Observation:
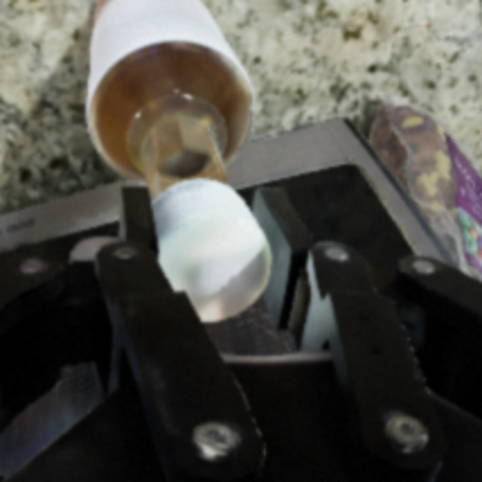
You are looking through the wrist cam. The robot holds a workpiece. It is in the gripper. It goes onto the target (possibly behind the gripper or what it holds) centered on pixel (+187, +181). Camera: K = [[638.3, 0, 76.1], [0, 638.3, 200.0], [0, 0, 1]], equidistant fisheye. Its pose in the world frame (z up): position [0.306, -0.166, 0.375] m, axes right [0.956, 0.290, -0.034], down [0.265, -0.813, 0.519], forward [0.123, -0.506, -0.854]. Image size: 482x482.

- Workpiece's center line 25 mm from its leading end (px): (211, 276)
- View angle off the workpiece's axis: 27°
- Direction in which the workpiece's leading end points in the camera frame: [0.04, -0.38, 0.92]
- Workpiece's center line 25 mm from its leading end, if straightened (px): (209, 289)
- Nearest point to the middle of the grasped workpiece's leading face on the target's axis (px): (198, 230)
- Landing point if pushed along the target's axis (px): (186, 181)

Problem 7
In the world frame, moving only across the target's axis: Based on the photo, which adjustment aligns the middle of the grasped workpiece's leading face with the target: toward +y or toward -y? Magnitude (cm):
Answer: +y, 0.03 cm

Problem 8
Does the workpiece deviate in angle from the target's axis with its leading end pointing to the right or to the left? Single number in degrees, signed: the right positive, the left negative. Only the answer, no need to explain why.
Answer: -2

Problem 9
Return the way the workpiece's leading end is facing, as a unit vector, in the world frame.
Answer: [0.05, -0.14, -0.99]

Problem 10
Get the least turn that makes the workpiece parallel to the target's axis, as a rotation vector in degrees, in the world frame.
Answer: [8, 3, 0]

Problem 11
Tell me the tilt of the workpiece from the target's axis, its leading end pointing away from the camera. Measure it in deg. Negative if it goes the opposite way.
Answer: 8
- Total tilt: 9°
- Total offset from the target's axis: 0.04 cm
